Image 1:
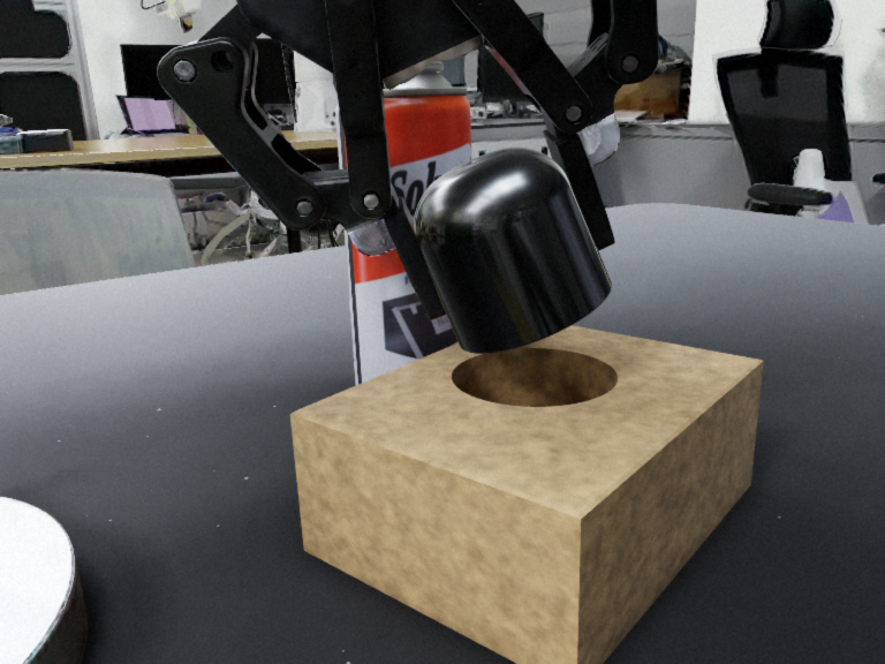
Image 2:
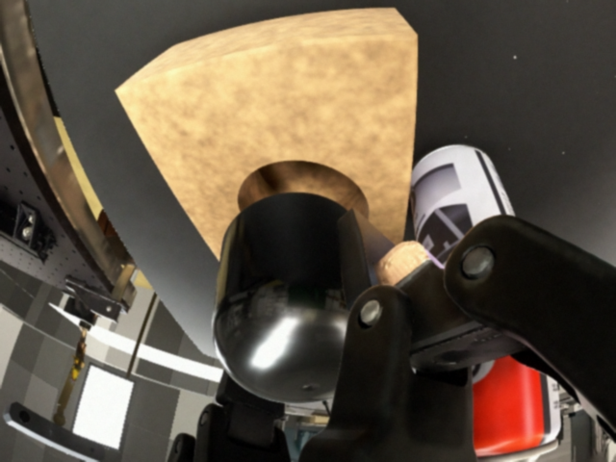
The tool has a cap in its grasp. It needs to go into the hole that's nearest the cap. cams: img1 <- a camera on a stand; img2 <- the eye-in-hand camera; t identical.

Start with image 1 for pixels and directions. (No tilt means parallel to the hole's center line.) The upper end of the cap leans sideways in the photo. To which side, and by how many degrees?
Left, 22°
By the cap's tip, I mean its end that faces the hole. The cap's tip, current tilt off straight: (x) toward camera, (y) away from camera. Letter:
y
